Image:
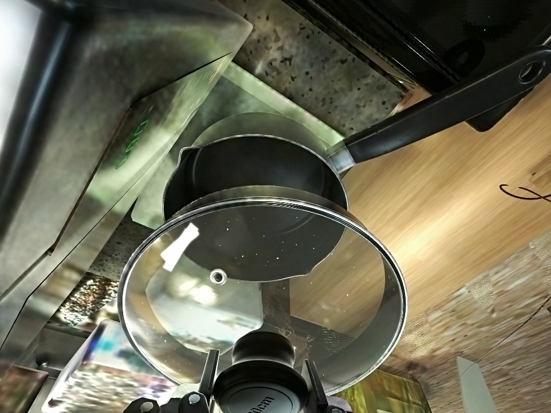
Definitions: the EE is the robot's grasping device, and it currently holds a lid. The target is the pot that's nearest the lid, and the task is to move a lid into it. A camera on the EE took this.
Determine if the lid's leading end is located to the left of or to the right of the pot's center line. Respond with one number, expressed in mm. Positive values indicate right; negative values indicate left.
11.9
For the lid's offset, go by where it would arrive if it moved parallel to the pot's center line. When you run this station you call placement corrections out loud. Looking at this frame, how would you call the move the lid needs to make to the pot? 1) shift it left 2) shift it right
1
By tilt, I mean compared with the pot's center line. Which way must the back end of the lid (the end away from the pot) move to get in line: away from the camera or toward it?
Away from the camera
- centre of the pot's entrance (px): (257, 222)
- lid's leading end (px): (265, 295)
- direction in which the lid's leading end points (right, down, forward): [0.00, -0.44, 0.90]
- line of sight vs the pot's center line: 39 deg
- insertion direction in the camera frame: [-0.01, -0.58, 0.82]
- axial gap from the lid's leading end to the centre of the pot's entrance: 95.7 mm
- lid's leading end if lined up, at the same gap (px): (251, 294)
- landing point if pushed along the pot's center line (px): (267, 223)
